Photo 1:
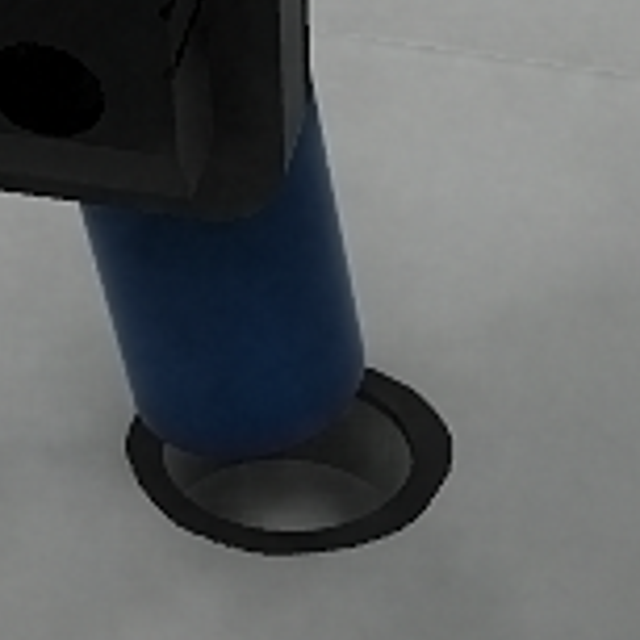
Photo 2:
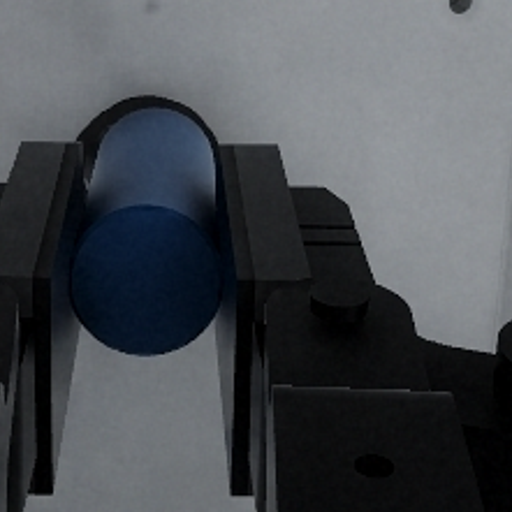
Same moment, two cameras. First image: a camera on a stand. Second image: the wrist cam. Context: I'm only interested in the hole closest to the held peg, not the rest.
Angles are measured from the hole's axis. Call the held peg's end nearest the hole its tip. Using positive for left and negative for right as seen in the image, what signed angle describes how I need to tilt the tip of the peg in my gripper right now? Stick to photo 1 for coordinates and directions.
10°

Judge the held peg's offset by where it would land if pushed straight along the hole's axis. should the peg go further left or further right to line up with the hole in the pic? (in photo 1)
further right

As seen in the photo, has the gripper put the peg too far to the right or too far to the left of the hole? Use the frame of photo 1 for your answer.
It has put it too far to the left.

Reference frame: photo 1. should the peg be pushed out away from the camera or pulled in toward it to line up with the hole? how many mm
pulled in toward the camera, 1.3 mm

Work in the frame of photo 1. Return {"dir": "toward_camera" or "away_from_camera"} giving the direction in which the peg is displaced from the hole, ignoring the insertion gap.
{"dir": "away_from_camera"}

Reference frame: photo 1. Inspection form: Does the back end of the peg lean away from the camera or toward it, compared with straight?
The back end leans 8° toward the camera.

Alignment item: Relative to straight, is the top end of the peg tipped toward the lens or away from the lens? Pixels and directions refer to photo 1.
The top end is tipped 8° toward the lens.

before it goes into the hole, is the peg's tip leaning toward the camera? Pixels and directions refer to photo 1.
no
